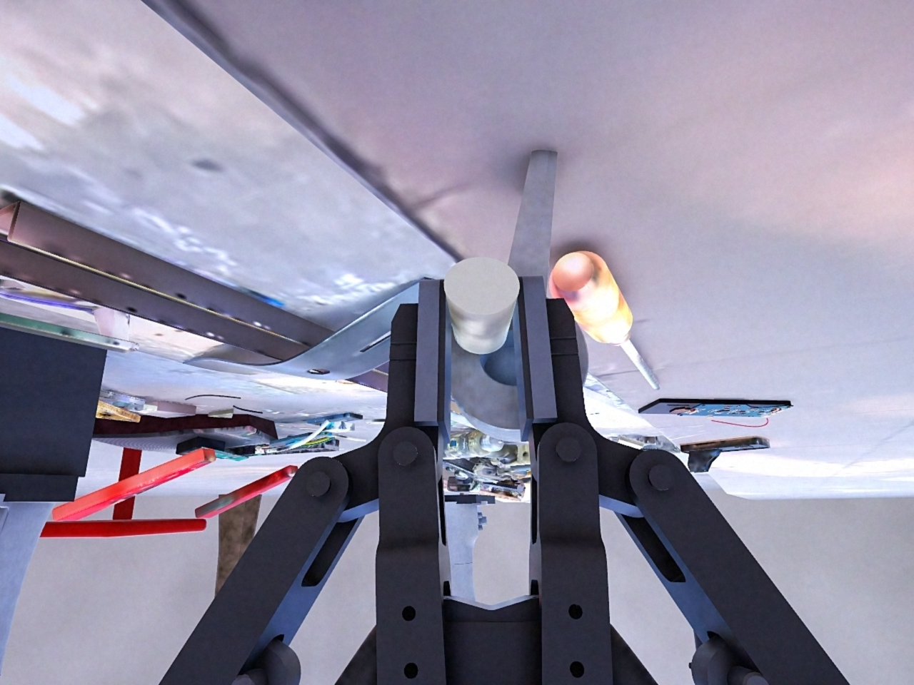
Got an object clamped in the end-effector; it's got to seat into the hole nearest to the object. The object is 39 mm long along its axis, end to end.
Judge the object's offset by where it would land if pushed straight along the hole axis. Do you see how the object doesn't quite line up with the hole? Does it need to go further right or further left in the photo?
It needs to go further right.

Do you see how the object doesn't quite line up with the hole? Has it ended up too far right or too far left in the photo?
It's ended up too far left.

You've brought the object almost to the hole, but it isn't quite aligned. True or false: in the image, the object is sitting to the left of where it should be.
True

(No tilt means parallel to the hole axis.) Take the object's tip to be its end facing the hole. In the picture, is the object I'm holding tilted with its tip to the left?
Yes

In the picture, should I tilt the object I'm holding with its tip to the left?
No

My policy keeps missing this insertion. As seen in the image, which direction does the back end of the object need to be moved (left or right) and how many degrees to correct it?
Left, 4 degrees

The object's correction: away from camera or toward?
Toward the camera.

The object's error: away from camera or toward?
Away from the camera.

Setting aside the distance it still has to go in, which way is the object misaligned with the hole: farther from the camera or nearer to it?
Farther
